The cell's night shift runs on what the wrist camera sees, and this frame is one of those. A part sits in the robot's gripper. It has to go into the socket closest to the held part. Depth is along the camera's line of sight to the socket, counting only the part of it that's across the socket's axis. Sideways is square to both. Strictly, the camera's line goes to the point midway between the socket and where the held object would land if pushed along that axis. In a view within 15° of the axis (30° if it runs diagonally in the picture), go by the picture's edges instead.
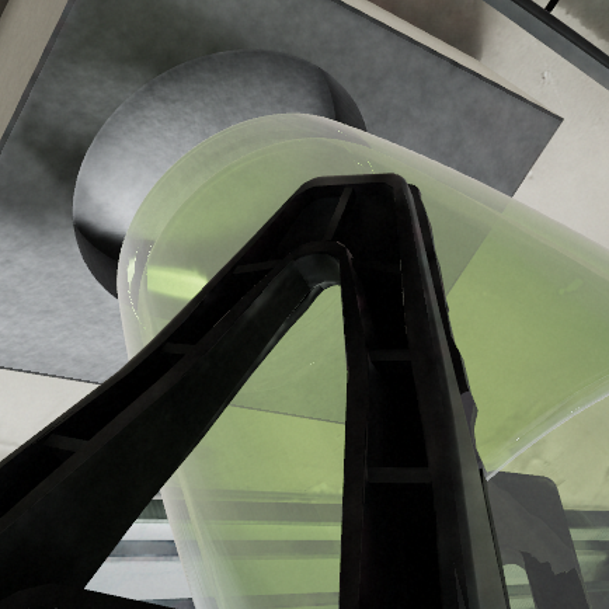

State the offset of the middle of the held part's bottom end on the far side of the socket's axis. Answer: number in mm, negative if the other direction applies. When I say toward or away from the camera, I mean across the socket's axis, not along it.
-0.5
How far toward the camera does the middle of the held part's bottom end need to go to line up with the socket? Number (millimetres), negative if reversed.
-0.5
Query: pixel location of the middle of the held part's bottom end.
[261, 247]
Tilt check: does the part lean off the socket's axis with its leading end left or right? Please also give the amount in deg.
left, 5°
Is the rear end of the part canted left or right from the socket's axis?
right
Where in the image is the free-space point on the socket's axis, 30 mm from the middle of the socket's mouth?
[280, 270]
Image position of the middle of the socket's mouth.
[231, 195]
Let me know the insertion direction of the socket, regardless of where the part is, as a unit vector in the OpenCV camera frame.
[-0.40, -0.46, 0.79]
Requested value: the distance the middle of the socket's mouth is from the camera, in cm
19.5 cm
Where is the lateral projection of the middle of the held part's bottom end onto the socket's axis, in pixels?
[265, 246]
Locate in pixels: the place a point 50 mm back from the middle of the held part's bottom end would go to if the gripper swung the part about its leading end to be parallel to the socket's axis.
[371, 417]
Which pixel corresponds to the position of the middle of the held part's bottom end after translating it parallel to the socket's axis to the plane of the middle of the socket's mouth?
[227, 195]
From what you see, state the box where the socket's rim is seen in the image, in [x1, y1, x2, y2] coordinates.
[73, 50, 370, 321]
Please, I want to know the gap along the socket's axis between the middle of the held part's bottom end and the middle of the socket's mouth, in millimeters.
21.3 mm
